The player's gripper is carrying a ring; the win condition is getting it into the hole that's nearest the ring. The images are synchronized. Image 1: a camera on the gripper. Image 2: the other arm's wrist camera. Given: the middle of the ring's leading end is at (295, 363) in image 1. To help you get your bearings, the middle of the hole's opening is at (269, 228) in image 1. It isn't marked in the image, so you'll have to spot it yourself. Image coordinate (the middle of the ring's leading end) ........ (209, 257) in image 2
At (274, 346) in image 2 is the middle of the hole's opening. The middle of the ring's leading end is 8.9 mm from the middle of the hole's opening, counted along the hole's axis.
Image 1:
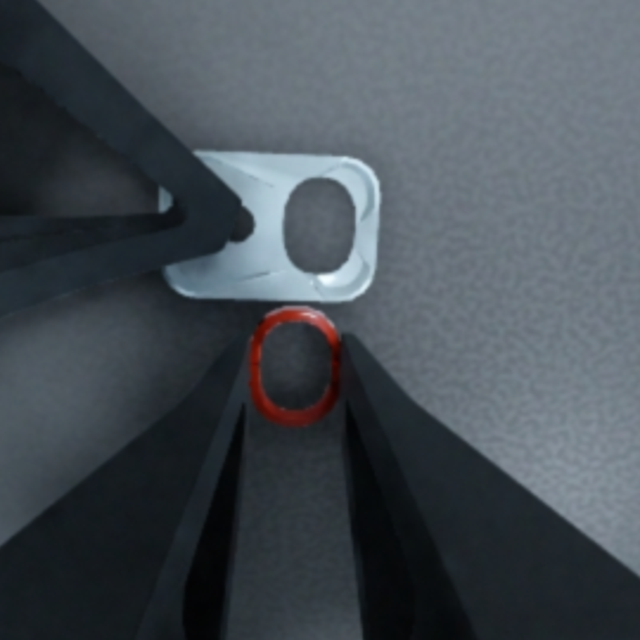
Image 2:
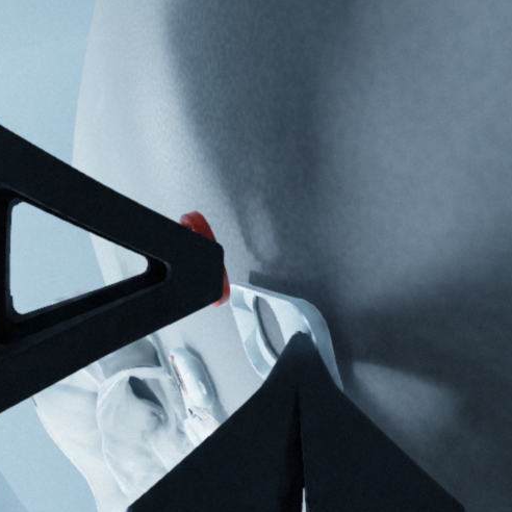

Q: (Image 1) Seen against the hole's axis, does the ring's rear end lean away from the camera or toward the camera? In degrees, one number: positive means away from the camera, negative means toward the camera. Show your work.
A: Leading end at (295, 363)
10 mm back along its center line: (295, 381)
If it were straight, that would be at (295, 382)
The difference has a component of 0.9 px toward the camera
At about 4.31 px/mm, that's 0.9 / 4.31 = 0.2 mm
Its rear end leans asin(0.2 / 10) = 1° that way, so its leading end points away from the camera
=> -1
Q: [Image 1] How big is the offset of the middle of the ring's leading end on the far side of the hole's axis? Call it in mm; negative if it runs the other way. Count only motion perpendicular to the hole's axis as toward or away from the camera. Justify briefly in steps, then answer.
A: Image 1: leading end at (295, 363), hole at (269, 228)
Image 2: leading end at (209, 257), hole at (274, 346)
Let g be the gap along the axis, d the offset away from image 1's camera, and s the offset to the right in image 1
s ≈ 7.3 mm
In image 1 it looks 29.8 mm out along the axis: 0.15 g + 0.97 d - 0.19 s = 29.8
In image 2 it looks 5.9 mm out along the axis: 0.94 g - 0.15 d + 0.32 s = 5.9
Solving: g = 8.7 mm, d = 30.8 mm
=> +30.8
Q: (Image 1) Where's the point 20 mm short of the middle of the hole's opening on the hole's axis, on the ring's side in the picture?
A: (266, 243)
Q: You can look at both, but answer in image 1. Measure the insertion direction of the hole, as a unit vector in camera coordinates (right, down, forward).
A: [-0.04, -0.17, 0.99]
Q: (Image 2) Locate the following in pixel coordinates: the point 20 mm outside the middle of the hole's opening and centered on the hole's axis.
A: (215, 373)
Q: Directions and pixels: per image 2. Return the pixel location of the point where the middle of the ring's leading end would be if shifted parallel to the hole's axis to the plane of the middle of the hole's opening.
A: (236, 247)
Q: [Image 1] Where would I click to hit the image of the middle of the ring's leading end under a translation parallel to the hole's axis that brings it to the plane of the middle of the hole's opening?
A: (294, 348)
